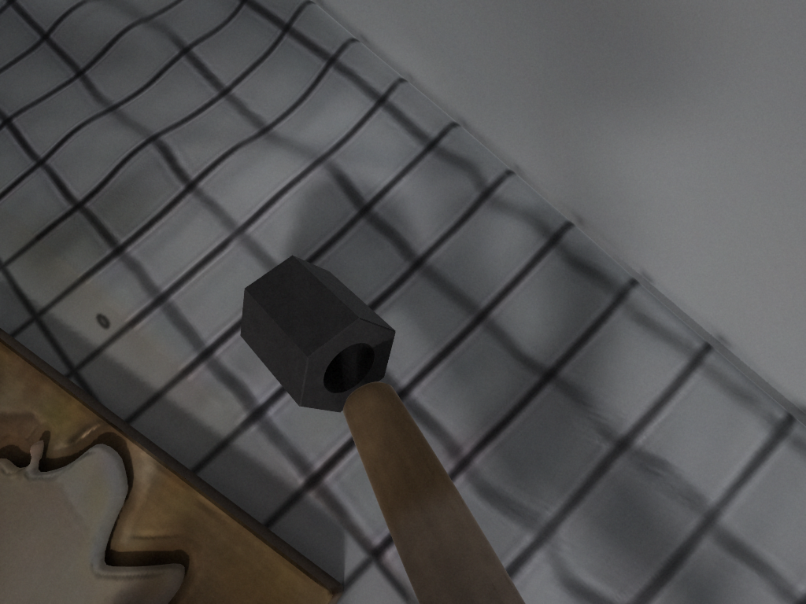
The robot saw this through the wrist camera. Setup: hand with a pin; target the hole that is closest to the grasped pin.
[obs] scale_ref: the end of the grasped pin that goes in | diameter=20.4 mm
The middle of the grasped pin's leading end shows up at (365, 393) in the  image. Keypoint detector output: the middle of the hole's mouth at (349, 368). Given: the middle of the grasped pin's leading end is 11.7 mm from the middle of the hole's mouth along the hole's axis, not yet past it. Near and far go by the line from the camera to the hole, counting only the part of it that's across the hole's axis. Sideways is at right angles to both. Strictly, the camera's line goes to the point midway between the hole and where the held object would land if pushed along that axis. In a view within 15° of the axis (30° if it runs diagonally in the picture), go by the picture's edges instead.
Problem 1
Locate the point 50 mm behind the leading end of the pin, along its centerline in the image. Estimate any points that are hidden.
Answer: (434, 532)
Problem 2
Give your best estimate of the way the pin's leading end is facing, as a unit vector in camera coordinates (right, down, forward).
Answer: [-0.43, -0.70, 0.57]
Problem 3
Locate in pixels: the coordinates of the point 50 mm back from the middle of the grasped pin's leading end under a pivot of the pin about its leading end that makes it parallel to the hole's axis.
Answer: (468, 502)
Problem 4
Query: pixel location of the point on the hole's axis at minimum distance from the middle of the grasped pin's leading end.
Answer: (369, 389)
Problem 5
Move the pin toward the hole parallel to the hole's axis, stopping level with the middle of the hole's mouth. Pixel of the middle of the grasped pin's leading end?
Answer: (345, 373)
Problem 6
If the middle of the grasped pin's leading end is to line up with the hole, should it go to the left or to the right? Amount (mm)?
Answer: right, 2.1 mm
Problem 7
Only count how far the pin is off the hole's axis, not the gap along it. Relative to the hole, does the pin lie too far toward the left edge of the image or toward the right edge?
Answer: It lies too far toward the left edge.
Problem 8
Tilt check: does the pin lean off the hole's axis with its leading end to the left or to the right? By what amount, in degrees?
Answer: right, 15 degrees
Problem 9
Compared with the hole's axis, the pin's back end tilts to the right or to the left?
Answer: left
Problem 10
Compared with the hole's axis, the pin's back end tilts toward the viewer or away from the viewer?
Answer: away
